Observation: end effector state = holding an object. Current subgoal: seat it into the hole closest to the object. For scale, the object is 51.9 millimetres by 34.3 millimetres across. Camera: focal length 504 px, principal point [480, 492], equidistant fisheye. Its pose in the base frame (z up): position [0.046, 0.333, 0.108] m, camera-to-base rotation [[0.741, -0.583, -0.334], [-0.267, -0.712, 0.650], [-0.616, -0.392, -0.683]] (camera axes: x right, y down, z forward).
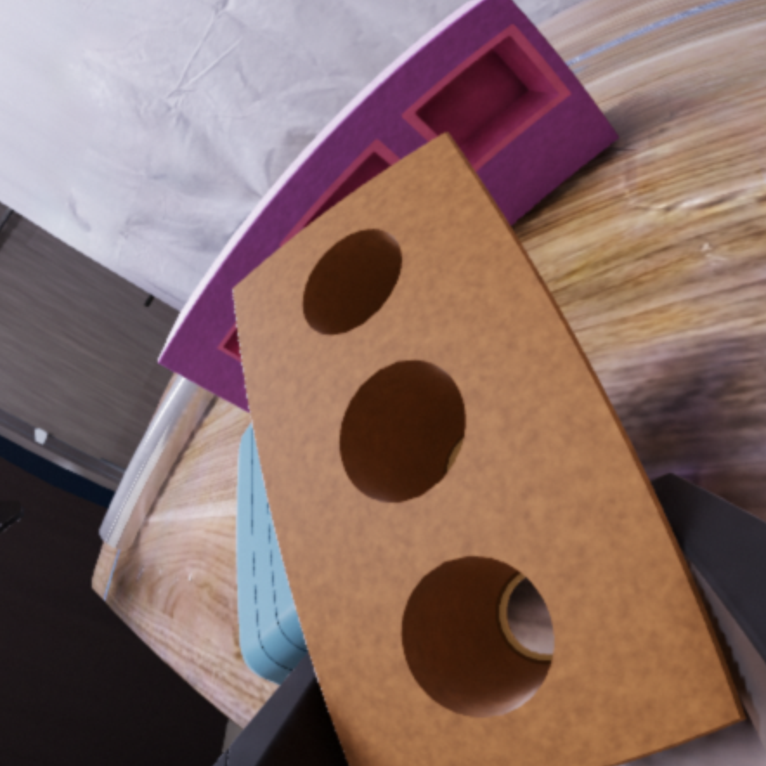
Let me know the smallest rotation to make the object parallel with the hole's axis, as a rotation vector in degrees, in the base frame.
[-22, 0, 10]
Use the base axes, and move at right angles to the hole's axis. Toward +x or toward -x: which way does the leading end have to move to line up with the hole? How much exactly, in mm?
-x, 15 mm
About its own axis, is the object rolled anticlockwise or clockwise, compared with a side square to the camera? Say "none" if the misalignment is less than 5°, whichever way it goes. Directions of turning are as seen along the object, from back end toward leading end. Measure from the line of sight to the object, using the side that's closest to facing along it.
anticlockwise
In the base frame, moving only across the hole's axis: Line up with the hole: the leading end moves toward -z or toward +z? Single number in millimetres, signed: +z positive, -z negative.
-21
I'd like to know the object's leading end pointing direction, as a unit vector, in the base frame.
[0.17, 0.91, 0.38]
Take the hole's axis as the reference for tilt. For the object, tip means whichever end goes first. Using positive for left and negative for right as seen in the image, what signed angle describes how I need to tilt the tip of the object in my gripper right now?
-6°
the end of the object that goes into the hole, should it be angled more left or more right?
right
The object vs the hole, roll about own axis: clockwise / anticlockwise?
clockwise
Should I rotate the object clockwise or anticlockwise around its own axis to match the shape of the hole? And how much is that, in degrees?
anticlockwise, 9°
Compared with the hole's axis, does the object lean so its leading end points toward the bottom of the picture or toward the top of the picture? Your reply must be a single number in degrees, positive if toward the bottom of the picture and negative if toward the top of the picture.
-23
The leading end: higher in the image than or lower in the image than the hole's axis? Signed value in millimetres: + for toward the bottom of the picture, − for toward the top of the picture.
-25
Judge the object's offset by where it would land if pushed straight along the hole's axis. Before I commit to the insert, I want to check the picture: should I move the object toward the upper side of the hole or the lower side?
Move it toward the lower side in the picture.
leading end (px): [376, 252]
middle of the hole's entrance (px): [360, 220]
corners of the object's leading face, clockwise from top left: [230, 288], [446, 129], [512, 232], [331, 346]
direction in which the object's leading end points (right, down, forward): [-0.35, -0.89, 0.28]
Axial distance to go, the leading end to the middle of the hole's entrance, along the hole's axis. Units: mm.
Unclear at this size: roughly 105 to 129 mm. A closer look would help.
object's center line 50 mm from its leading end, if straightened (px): [416, 380]
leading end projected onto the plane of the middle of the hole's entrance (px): [350, 165]
